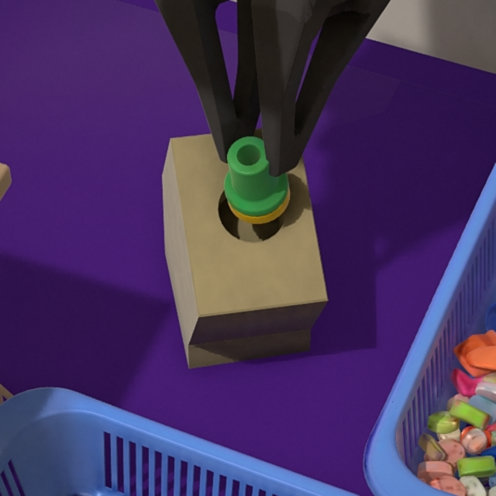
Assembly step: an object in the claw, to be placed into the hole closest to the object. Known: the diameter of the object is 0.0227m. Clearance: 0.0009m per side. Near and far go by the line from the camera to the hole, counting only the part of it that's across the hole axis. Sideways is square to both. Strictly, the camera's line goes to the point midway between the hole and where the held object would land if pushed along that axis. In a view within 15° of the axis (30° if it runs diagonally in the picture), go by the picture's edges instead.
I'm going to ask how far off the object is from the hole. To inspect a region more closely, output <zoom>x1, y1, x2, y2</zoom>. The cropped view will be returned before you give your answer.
<zoom>180, 170, 340, 330</zoom>
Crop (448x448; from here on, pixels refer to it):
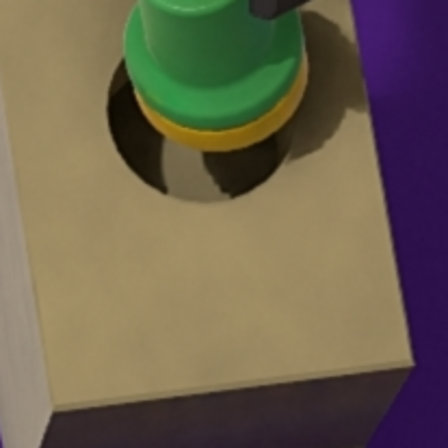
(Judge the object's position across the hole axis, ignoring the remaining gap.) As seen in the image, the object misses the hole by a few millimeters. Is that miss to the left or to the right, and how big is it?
To the right, 0.6 mm
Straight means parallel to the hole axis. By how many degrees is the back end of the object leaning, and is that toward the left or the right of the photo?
16°, toward the left.
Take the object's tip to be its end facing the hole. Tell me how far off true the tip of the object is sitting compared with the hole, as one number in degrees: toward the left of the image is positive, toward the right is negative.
-16°
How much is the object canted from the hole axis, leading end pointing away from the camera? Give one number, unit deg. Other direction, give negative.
-5
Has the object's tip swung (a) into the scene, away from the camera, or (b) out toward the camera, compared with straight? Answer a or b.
b
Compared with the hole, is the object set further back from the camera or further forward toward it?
Further back
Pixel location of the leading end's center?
[221, 74]
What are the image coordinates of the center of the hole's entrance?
[201, 110]
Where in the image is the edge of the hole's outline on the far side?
[234, 26]
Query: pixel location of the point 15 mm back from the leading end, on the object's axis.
[207, 20]
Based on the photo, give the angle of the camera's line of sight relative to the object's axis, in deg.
28°
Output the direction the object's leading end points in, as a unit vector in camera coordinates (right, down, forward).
[0.12, 0.43, 0.89]
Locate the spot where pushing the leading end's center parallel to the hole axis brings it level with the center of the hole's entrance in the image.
[217, 85]
